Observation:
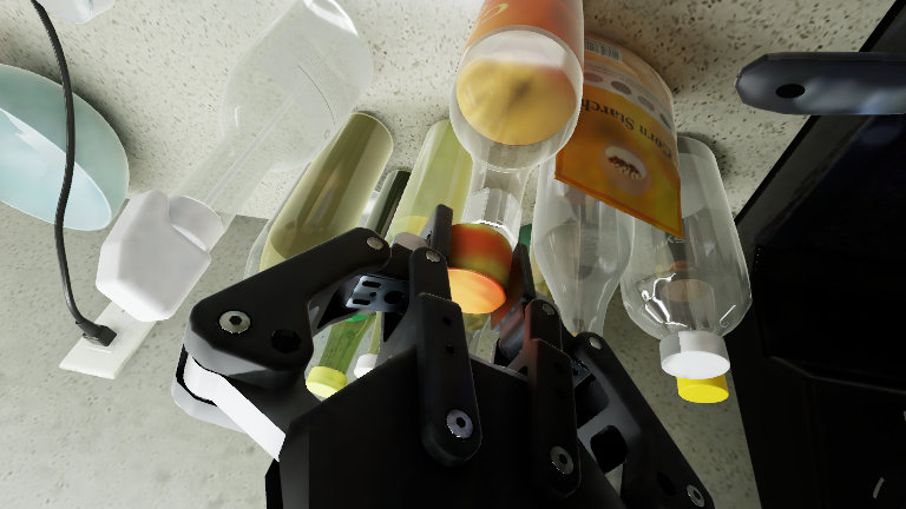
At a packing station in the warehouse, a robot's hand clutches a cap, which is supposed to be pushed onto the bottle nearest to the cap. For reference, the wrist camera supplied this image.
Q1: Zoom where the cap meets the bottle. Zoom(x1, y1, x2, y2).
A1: zoom(390, 180, 540, 330)
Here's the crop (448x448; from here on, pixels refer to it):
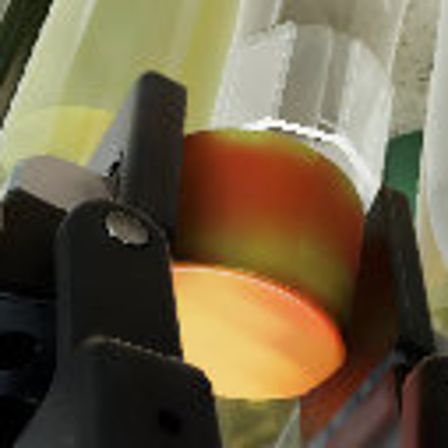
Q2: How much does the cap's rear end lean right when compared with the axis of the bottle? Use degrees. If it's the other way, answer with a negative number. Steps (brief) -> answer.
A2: Leading end at [254, 199]
20 mm back along its center line: [224, 321]
If it were straight, that would be at [227, 318]
The difference has a component of 2.4 px left
At about 7.88 px/mm, that's 2.4 / 7.88 = 0.3 mm
Its rear end leans asin(0.3 / 20) = 1° that way, so its leading end points right
Answer: -1
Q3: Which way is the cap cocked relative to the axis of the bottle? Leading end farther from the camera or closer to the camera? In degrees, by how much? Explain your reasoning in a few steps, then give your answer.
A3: If it were straight, the cap would be seen about 51° from end-on
It's seen about 53° from end-on
Its rear end leans 53 - 51 = 2° farther from the camera, so its leading end points closer to the camera
Answer: 2° closer
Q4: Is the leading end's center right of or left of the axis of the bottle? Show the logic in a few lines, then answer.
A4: Leading end at [254, 199], bottle at [285, 183]
Gap along the axis ≈ 2.6 mm
Pushed straight on, it lands at [257, 185]
Its miss has a component of 27.8 px left
Scale that way ≈ 7.29 px/mm
Offset = 27.8 / 7.29 = 3.8 mm
Answer: left
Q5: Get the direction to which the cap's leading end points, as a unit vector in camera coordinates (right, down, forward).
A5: [0.22, -0.78, 0.58]
